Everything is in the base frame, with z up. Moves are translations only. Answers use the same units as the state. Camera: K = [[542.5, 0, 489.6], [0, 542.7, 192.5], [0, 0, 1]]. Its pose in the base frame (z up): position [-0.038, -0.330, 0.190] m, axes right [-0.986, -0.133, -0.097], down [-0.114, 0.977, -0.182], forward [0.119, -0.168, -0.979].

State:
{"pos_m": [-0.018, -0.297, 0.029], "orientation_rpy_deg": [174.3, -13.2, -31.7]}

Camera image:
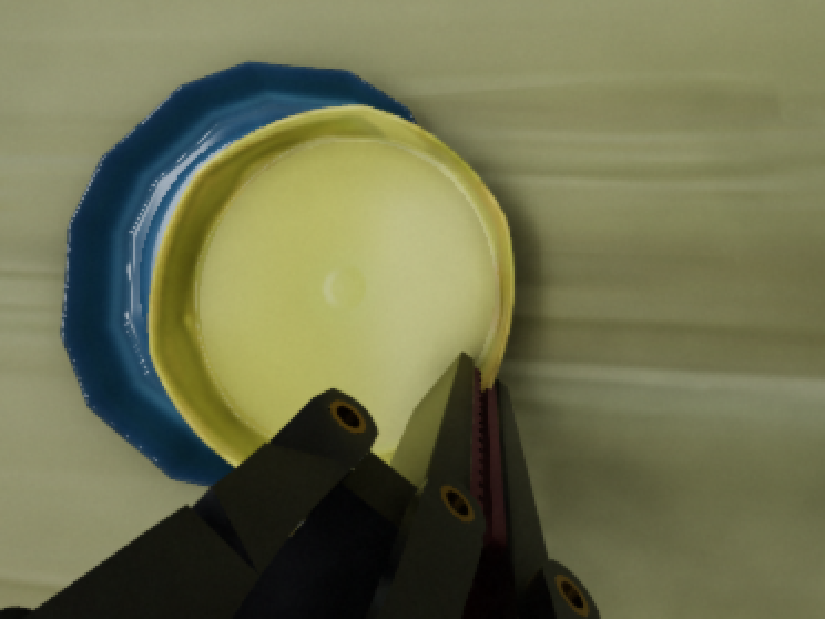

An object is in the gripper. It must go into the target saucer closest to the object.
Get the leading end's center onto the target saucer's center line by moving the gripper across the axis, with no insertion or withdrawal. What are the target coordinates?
[0.014, -0.302, 0.029]
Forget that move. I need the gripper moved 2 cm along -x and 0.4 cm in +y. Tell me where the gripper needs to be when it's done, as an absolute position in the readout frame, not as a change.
[-0.038, -0.293, 0.029]
